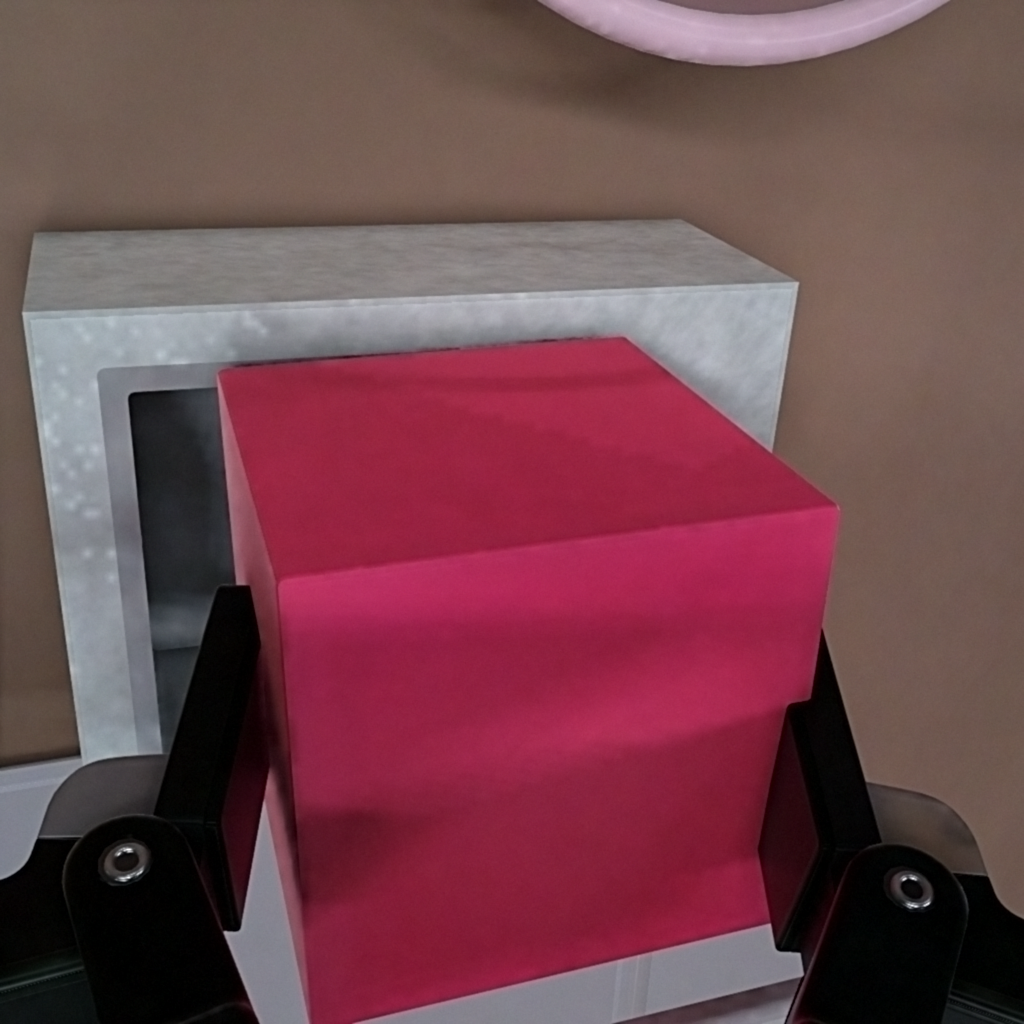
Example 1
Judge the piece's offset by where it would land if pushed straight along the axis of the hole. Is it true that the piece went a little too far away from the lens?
No

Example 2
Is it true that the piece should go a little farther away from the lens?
Yes

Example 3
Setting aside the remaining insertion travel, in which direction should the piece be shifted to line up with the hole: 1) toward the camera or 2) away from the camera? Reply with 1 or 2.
2

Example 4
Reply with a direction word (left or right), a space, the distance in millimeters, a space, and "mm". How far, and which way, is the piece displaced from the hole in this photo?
right 13.1 mm

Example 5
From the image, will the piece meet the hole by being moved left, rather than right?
Yes

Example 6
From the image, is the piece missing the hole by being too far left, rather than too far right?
No

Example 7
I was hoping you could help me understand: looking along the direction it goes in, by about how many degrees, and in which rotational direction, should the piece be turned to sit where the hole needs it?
1.7° clockwise
